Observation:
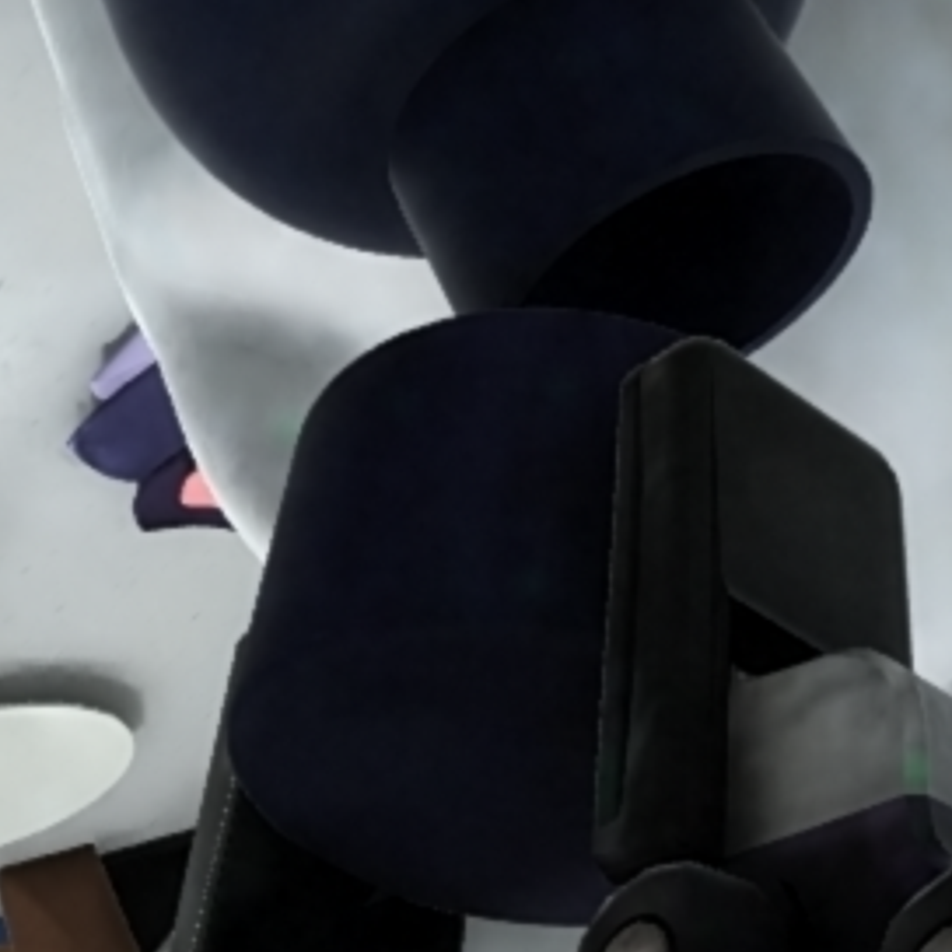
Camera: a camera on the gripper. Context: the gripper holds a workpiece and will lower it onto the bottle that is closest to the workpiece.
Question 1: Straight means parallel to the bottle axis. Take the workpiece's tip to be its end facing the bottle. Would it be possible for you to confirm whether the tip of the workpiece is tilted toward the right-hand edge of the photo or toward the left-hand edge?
It is tilted toward the right-hand edge.

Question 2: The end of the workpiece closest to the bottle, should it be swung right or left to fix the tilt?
It should be swung left.

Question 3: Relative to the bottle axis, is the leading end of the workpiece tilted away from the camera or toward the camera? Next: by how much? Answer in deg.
22° away
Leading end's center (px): [564, 494]
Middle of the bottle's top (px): [683, 287]
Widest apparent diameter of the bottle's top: 435 px
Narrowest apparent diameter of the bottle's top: 208 px
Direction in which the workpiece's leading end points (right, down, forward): [0.13, -0.70, 0.70]
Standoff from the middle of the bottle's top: 13.3 mm
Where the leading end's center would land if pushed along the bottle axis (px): [497, 361]
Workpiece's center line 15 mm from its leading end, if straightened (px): [645, 658]
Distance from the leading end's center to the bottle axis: 16.9 mm
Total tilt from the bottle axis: 32°
